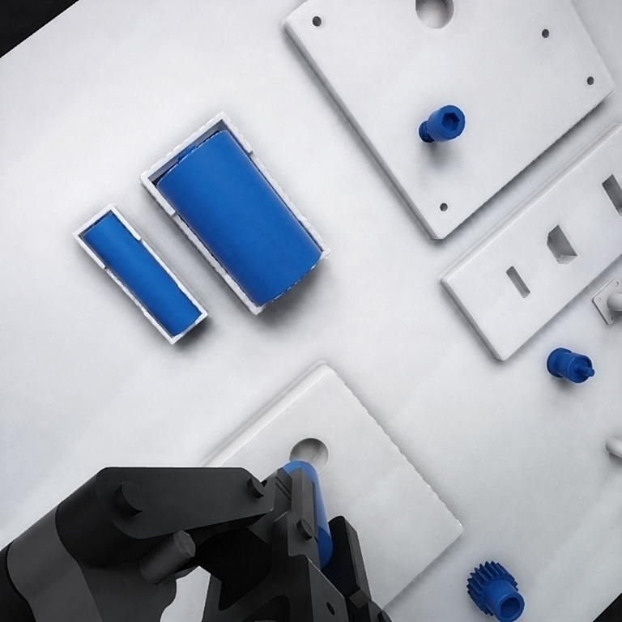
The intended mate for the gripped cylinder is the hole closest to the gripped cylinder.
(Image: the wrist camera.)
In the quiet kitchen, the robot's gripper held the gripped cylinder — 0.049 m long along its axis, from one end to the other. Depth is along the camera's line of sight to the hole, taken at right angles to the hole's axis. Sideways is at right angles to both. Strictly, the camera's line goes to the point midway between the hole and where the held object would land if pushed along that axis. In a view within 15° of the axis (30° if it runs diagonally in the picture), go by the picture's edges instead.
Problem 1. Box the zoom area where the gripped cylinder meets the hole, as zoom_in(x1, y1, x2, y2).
zoom_in(200, 410, 320, 530)
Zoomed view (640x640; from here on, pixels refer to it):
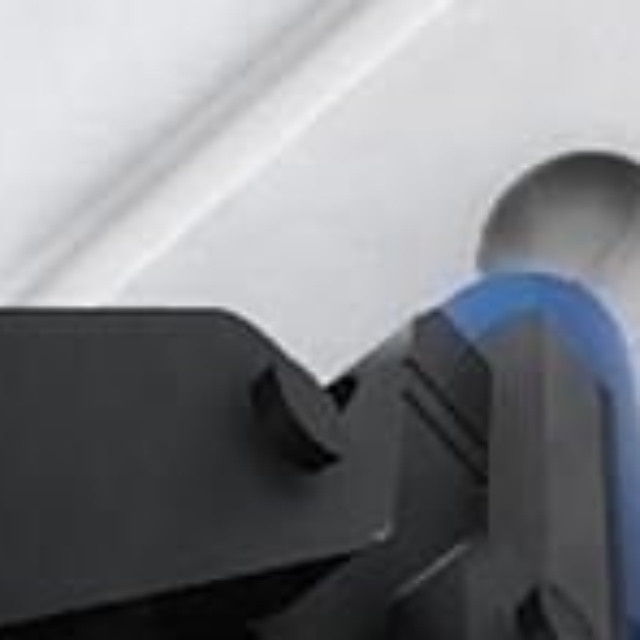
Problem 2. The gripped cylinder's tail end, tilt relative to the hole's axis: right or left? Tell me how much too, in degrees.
8° left
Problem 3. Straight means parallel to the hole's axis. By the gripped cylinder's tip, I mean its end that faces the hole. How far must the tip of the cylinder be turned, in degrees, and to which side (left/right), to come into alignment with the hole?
8 degrees, left
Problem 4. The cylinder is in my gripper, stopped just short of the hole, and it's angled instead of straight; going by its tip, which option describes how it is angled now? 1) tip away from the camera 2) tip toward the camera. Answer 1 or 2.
1
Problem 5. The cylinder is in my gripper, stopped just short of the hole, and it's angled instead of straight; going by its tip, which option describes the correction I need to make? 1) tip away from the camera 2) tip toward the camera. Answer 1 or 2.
2
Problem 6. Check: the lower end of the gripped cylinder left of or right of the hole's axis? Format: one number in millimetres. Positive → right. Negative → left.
-8.4
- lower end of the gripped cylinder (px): (520, 376)
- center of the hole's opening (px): (582, 254)
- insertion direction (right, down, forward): [-0.24, -0.13, 0.96]
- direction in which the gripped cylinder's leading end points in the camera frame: [-0.07, -0.10, 0.99]
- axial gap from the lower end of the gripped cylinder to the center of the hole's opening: 19.6 mm
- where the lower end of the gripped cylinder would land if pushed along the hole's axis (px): (466, 268)
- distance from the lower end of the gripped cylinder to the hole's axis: 9.4 mm
